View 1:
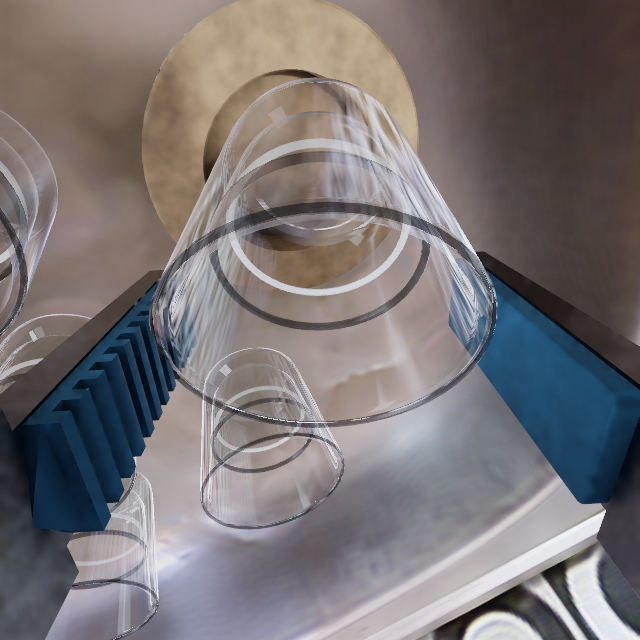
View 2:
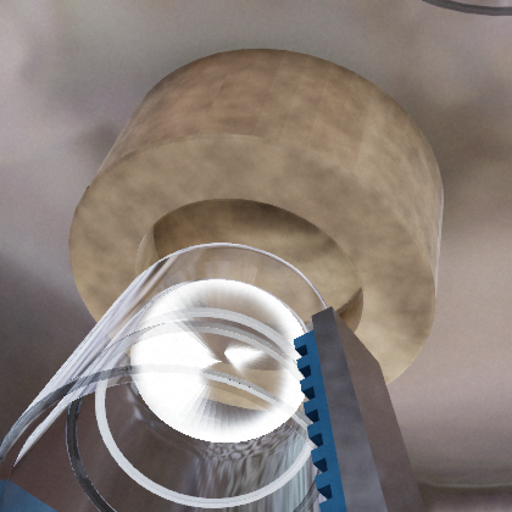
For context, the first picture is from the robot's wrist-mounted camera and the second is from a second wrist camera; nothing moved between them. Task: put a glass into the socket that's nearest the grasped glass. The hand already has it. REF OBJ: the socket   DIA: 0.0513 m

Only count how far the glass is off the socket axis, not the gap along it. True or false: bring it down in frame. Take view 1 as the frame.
True

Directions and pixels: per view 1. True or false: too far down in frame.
False

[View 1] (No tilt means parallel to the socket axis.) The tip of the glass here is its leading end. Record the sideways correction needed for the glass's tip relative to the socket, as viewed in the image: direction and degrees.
Left, 14.7°

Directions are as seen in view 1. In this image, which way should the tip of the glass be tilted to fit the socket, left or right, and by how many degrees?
Left, 14.7 degrees

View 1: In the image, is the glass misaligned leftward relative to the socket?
No

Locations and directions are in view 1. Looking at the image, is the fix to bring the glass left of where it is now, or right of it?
The fix is to bring it left.

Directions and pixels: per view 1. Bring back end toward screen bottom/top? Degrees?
Toward screen top, 13.9°
